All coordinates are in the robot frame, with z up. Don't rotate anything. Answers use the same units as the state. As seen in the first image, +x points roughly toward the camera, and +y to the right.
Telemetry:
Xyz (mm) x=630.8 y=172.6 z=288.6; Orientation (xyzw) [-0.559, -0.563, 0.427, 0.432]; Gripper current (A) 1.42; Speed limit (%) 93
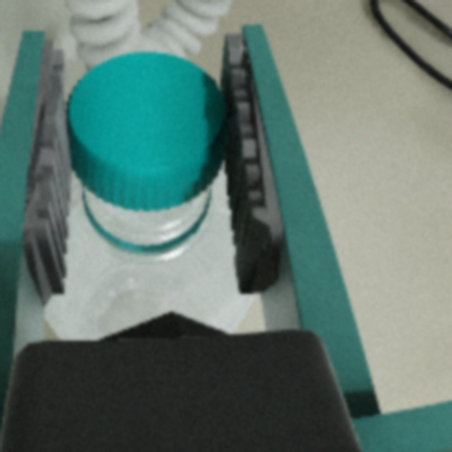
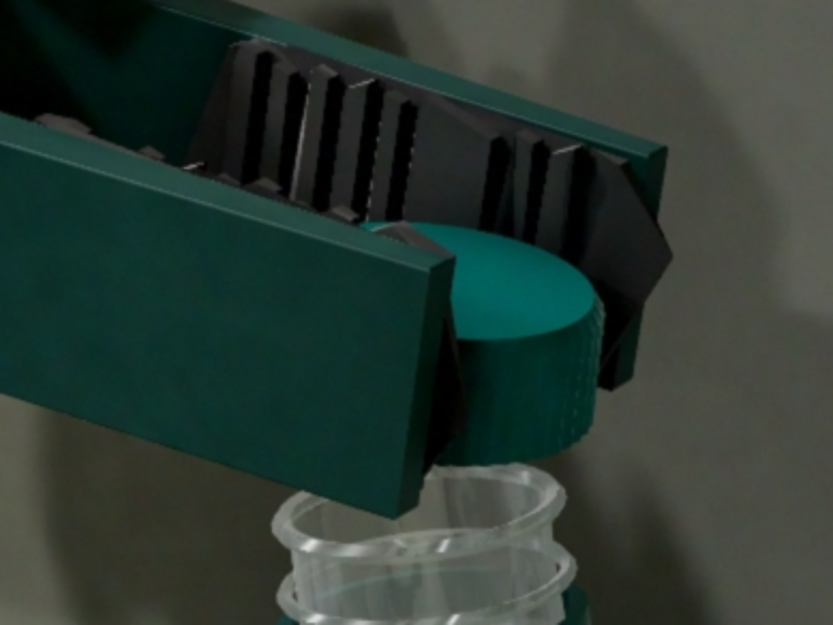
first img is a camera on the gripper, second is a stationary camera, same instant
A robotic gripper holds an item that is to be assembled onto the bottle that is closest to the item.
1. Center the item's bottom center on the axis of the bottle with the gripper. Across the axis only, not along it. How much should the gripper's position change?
x=1.8 y=0.1 z=0.0
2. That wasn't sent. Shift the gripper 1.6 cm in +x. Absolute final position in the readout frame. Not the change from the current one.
x=646.8 y=172.6 z=288.6
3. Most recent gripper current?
1.42 A
